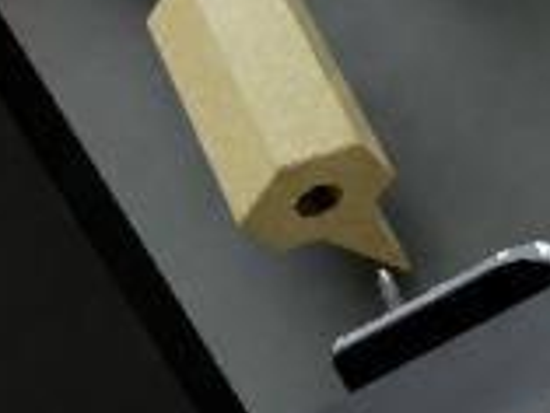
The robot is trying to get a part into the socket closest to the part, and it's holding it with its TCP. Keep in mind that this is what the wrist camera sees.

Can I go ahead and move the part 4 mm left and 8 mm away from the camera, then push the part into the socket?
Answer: Not yet. Tilt the part's rear end 2° right and 5° away from the camera, pivoting on its leading end. Then make that move, and push it straight in.
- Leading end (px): [381, 269]
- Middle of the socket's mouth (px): [318, 200]
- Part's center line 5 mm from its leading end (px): [392, 296]
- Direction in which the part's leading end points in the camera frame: [-0.40, -0.74, 0.54]
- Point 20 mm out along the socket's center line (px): [368, 301]
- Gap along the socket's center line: 20 mm
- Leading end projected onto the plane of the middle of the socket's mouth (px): [328, 165]
